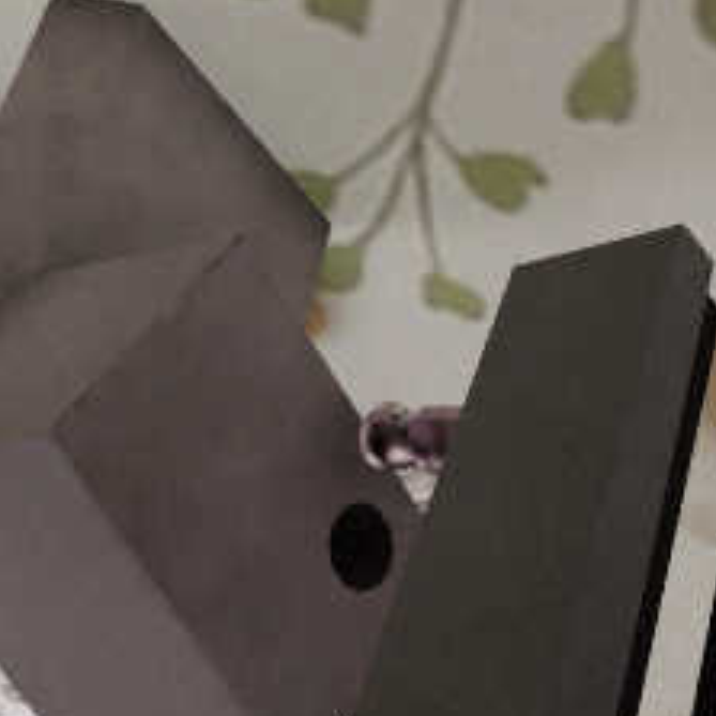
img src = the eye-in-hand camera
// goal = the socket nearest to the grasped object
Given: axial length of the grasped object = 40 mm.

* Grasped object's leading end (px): (380, 437)
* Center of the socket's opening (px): (361, 547)
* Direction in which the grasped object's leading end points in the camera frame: [-0.71, 0.06, 0.70]
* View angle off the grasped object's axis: 46 degrees
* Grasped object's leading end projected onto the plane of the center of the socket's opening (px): (373, 438)
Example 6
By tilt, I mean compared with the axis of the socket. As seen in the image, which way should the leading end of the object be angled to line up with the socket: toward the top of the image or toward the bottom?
bottom
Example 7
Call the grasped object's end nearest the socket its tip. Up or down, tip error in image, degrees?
Up 4°
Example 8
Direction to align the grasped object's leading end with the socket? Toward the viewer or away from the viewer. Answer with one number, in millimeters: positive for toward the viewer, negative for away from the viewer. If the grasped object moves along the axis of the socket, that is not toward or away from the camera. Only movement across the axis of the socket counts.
2.1
